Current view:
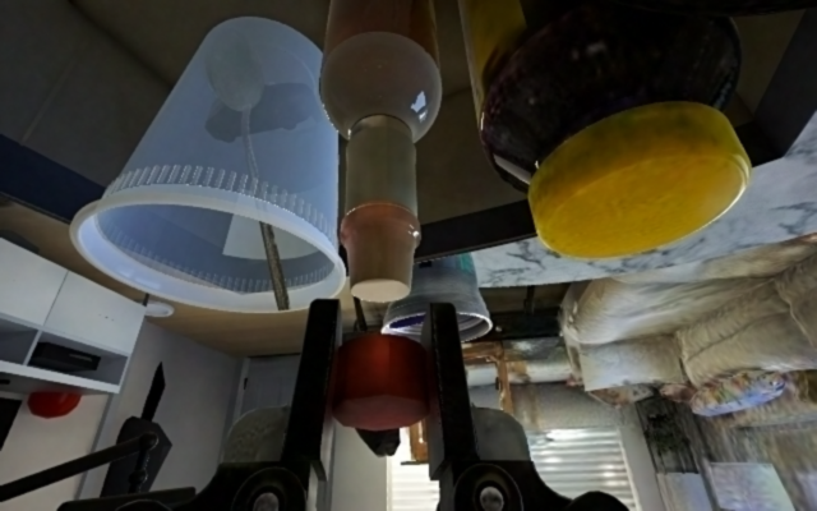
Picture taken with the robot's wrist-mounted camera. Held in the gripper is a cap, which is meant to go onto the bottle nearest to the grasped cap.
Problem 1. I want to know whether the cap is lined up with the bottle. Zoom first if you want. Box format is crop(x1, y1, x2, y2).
crop(270, 240, 500, 470)
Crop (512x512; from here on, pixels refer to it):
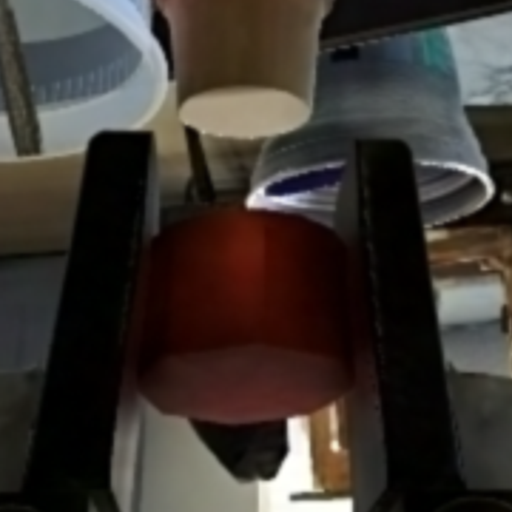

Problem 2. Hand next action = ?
Swing the cap's back end 13° away from the camera, pivoting on its leading end. Move the cap 4.7 mm away from the camera. Then slide it straight on.

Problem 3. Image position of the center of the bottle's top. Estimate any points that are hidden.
(245, 114)

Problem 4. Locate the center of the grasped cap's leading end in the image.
(246, 261)

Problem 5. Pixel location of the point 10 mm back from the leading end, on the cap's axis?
(245, 345)

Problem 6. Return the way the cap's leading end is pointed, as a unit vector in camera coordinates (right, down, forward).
[-0.04, -0.74, 0.67]

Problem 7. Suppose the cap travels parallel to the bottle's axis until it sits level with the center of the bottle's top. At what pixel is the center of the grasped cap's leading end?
(247, 99)

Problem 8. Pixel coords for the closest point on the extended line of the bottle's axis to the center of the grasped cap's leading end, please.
(243, 270)

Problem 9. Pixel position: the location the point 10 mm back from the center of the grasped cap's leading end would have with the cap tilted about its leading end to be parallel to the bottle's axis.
(245, 350)
